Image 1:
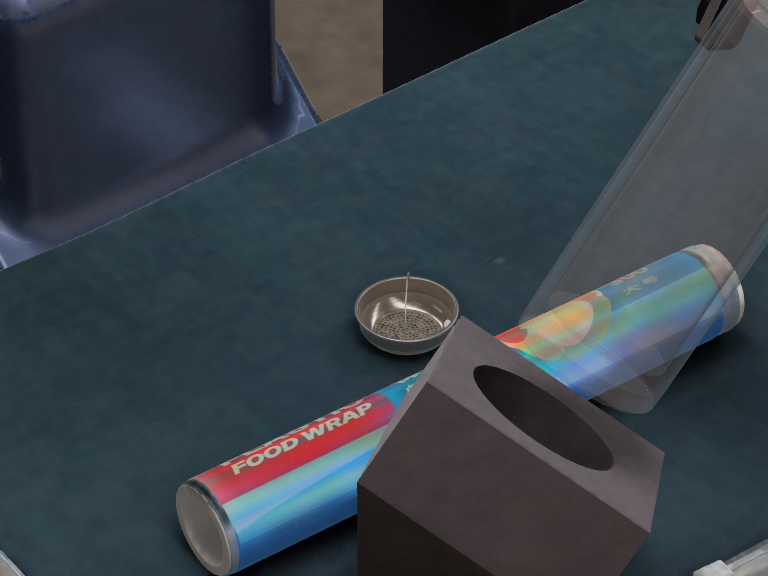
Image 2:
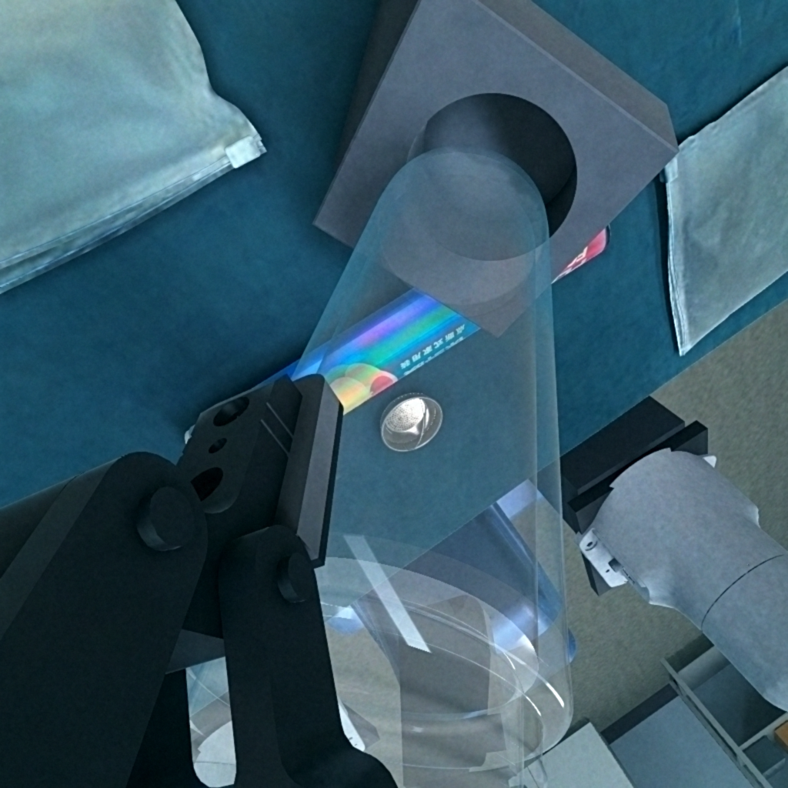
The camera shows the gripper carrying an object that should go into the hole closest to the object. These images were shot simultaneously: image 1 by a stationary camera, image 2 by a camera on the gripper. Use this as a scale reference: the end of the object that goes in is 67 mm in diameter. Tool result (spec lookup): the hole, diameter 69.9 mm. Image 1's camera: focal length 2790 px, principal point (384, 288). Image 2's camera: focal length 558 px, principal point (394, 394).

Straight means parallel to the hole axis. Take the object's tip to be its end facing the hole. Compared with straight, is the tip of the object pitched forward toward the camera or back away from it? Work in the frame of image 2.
The tip is pitched back away from the camera.
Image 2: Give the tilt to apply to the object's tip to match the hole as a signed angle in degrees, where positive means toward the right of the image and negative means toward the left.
+3°
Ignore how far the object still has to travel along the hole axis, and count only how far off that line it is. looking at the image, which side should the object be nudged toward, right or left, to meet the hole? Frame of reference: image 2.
right
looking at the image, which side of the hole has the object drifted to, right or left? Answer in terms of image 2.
left
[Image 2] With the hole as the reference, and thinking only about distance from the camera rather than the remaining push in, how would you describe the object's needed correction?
Closer to the camera
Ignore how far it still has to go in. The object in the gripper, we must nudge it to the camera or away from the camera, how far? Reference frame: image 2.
To the camera, 9.0 mm.
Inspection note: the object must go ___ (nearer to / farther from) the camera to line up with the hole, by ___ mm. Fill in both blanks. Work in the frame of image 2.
Nearer to, 9.0 mm
